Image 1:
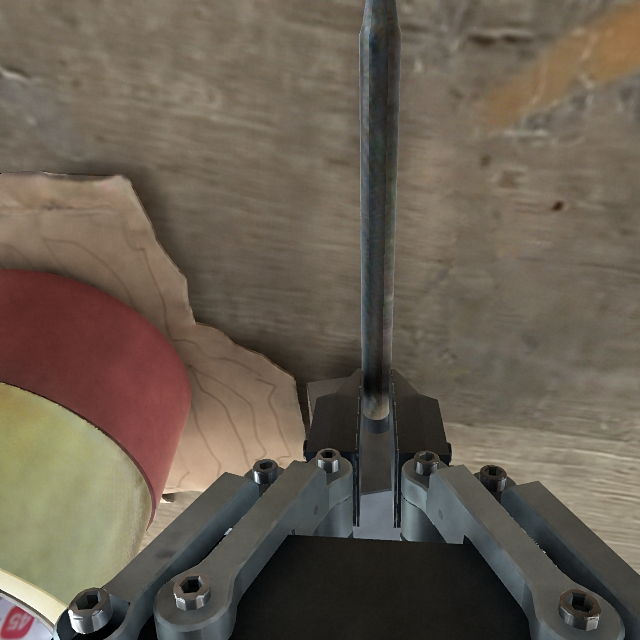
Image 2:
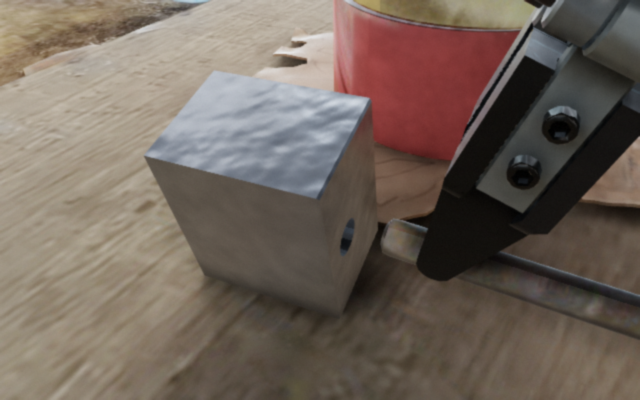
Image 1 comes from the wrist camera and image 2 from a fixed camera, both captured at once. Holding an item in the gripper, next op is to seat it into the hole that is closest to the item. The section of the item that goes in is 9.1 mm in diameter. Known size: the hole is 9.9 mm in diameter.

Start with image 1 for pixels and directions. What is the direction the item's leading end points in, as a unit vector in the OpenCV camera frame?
[0.05, 0.82, 0.58]

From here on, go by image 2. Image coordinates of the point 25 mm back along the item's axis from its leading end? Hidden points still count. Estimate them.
(487, 268)

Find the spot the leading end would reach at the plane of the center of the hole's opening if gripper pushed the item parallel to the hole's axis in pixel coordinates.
(348, 224)

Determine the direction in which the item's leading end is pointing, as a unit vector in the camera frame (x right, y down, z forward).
[-0.91, -0.29, 0.28]

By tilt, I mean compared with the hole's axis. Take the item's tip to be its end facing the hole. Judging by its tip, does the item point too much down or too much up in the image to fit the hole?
up

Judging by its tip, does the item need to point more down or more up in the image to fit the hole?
down

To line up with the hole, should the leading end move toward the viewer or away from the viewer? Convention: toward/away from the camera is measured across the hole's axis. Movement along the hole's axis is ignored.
Away

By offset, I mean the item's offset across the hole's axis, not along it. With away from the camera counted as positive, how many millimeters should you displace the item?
2.1 mm

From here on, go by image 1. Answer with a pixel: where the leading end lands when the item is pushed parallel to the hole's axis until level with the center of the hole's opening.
(375, 430)

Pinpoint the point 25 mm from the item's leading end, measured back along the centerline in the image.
(376, 353)

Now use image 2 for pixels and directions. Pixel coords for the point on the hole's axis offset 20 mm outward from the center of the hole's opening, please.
(425, 258)

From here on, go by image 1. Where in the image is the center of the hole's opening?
(377, 422)

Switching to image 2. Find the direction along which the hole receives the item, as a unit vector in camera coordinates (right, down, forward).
[-0.92, -0.23, 0.33]

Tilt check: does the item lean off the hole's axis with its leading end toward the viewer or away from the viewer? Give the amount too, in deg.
3° toward

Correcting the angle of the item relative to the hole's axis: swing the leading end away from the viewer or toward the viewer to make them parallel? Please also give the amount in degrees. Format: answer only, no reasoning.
3° away

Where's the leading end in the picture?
(384, 234)

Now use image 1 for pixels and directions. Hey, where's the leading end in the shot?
(375, 412)

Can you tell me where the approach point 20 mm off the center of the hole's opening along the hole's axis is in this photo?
(377, 382)

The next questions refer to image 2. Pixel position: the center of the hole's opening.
(347, 237)

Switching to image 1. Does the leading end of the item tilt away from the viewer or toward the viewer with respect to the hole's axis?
Toward

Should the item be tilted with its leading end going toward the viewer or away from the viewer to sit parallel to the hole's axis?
Away
